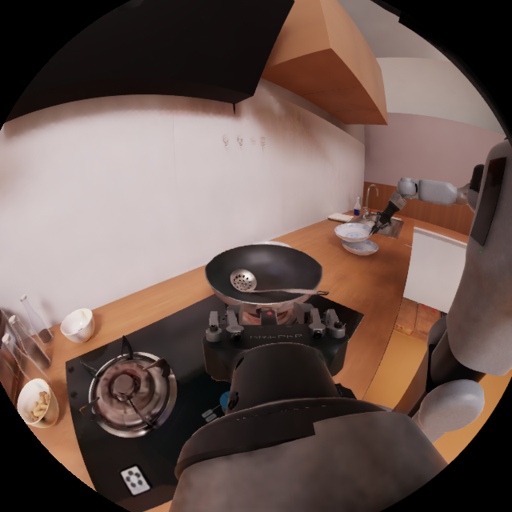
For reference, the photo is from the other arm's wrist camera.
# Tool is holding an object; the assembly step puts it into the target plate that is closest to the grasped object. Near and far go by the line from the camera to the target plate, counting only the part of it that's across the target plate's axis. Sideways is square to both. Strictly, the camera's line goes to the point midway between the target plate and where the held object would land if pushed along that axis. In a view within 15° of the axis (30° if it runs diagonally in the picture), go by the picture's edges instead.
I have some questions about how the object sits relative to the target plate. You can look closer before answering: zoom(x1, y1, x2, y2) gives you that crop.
zoom(300, 180, 400, 280)
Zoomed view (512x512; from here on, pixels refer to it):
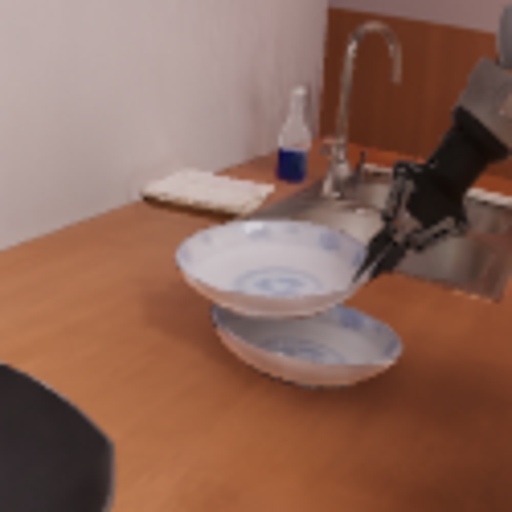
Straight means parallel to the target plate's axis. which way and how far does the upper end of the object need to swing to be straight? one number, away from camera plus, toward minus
+7°
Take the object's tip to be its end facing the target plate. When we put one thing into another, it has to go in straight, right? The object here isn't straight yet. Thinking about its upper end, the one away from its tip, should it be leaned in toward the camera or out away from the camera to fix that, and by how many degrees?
Out away from the camera, 7 degrees.
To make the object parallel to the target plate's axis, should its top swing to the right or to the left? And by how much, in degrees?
Right, 7°
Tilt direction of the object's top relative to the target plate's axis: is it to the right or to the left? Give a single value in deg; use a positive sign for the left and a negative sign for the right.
7
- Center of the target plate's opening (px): (306, 324)
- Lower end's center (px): (274, 293)
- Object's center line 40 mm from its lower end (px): (275, 255)
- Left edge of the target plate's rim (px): (212, 307)
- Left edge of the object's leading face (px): (212, 289)
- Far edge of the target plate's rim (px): (309, 296)
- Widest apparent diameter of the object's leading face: 126 px
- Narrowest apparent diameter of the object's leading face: 53 px
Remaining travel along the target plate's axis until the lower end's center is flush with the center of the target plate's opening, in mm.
Hard to tell from this far: about 0 to 51 mm. A closer look would settle it.
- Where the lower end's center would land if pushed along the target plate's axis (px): (271, 316)
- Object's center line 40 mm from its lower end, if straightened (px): (280, 254)
